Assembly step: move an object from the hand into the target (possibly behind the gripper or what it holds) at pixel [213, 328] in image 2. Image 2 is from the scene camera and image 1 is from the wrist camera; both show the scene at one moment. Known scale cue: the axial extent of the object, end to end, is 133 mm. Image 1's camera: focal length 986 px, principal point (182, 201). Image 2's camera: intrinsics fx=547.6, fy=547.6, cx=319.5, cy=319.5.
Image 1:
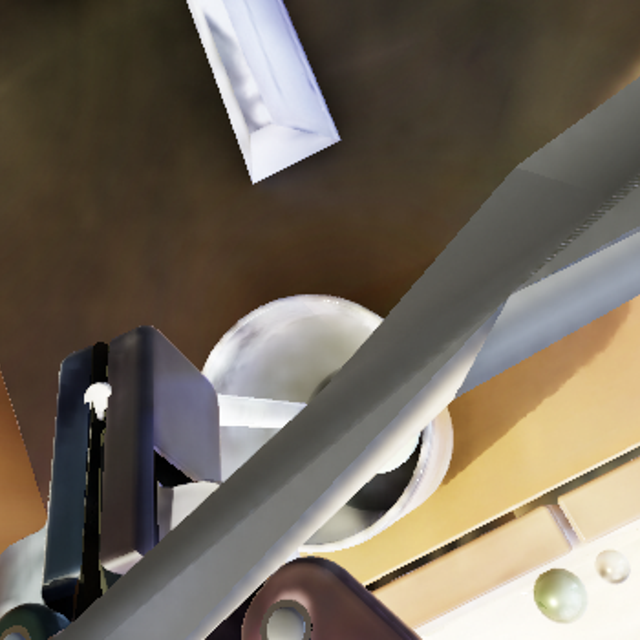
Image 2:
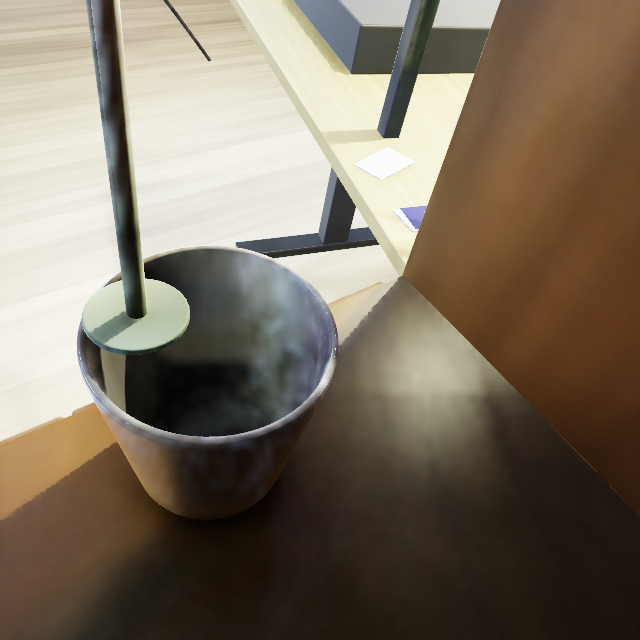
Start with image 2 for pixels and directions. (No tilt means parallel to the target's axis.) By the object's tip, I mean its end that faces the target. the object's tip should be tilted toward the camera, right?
no
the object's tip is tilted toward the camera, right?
yes
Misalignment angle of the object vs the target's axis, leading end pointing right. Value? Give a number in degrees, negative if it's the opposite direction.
0
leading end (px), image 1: (370, 421)
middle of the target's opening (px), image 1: (304, 418)
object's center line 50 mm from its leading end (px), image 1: (303, 416)
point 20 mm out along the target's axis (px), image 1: (277, 412)
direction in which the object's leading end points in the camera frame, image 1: [0.45, 0.21, 0.87]
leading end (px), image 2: (137, 317)
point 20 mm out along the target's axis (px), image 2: (214, 274)
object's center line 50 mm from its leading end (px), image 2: (116, 133)
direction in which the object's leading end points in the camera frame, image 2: [-0.15, 0.70, 0.70]
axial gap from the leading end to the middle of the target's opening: 3.4 mm
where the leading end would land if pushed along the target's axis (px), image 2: (138, 325)
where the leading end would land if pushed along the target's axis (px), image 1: (374, 422)
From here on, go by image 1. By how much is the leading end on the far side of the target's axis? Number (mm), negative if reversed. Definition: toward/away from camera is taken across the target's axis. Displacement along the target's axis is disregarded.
-18.7
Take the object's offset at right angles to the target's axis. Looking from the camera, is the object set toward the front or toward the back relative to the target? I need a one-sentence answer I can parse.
It is set toward the front.
